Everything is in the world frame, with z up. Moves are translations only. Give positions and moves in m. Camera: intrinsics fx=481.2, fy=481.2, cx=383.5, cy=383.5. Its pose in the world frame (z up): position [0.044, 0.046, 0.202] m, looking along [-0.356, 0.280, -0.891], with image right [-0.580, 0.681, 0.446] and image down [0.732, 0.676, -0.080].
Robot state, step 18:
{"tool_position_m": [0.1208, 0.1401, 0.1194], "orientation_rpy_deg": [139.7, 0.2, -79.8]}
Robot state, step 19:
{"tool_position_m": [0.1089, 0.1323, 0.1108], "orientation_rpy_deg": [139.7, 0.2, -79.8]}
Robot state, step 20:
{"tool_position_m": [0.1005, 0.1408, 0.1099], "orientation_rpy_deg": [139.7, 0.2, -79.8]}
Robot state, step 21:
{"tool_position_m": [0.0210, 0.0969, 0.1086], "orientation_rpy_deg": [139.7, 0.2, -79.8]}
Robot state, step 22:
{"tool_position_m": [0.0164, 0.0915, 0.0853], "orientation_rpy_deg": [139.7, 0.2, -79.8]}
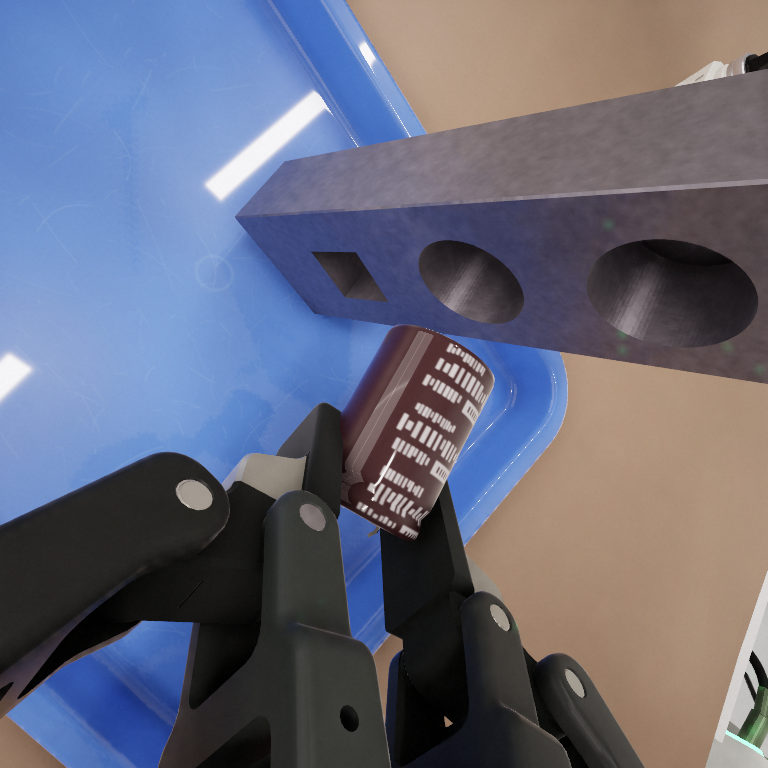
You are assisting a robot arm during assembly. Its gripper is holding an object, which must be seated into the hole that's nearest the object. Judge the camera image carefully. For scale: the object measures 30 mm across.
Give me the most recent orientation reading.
[139.7, 0.2, -79.8]
